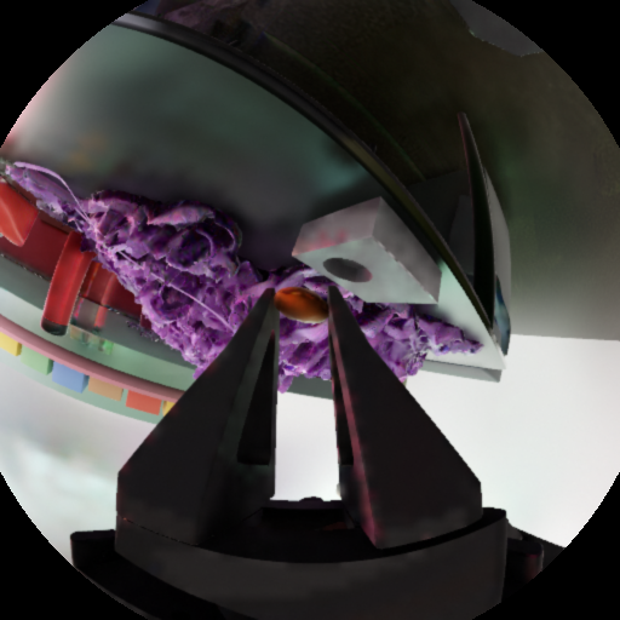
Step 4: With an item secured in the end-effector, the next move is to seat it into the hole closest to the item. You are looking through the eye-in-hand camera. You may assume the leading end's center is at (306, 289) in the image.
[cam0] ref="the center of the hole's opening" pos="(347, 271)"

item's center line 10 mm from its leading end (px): (299, 314)
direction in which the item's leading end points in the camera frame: [0.26, -0.94, 0.22]
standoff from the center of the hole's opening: 16.9 mm
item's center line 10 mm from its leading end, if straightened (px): (298, 314)
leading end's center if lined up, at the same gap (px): (337, 307)
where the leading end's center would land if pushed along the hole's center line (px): (319, 250)
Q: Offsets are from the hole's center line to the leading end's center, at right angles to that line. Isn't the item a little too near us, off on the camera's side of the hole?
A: Yes
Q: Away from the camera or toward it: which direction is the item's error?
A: Toward the camera.
